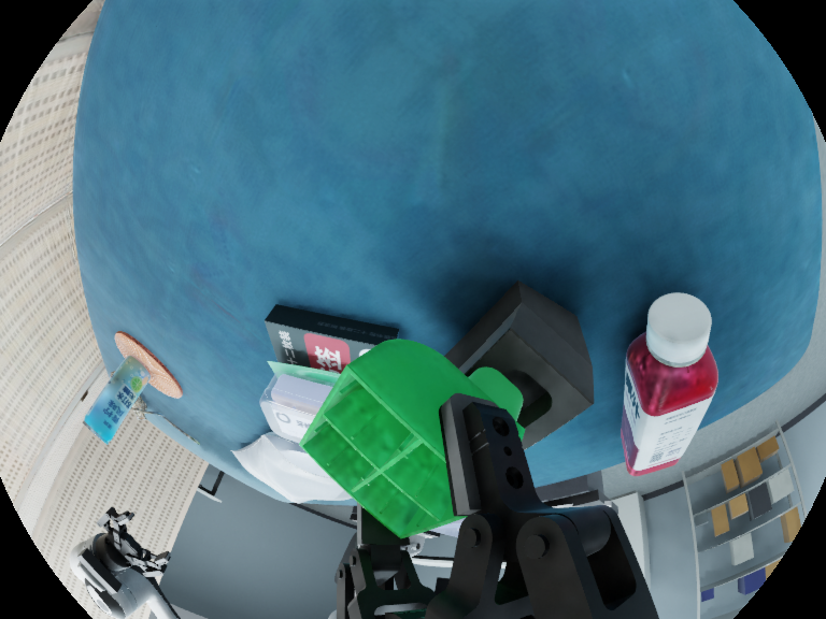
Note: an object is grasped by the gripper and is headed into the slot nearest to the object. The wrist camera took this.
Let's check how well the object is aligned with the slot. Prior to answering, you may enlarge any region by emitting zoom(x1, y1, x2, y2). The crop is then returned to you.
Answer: zoom(300, 250, 600, 550)
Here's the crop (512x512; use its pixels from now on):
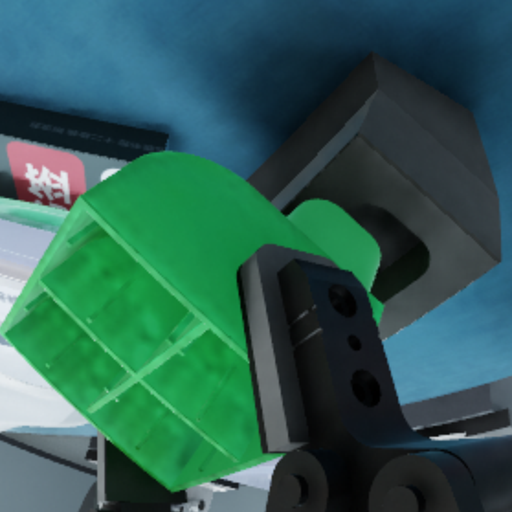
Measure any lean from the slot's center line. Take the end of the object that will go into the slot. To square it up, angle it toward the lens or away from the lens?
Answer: Toward the lens
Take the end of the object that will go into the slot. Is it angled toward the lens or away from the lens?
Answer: Away from the lens
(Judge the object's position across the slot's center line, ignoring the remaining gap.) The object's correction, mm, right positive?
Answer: 12.8 mm
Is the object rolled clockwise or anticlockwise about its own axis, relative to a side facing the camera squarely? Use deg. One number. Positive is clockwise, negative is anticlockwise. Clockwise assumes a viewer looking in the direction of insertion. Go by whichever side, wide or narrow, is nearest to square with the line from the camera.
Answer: +15.7
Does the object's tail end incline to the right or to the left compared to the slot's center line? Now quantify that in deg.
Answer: left, 1.6°
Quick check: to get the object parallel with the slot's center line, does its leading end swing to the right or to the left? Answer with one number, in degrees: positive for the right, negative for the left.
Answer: -1.6
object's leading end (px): [288, 279]
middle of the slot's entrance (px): [334, 283]
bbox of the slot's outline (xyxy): [252, 204, 429, 344]
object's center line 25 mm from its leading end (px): [255, 333]
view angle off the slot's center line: 42.1°
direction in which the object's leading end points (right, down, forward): [0.48, -0.29, 0.83]
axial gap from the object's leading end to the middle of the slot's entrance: 4.7 mm
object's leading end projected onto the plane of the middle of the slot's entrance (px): [293, 269]
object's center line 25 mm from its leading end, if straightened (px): [256, 337]
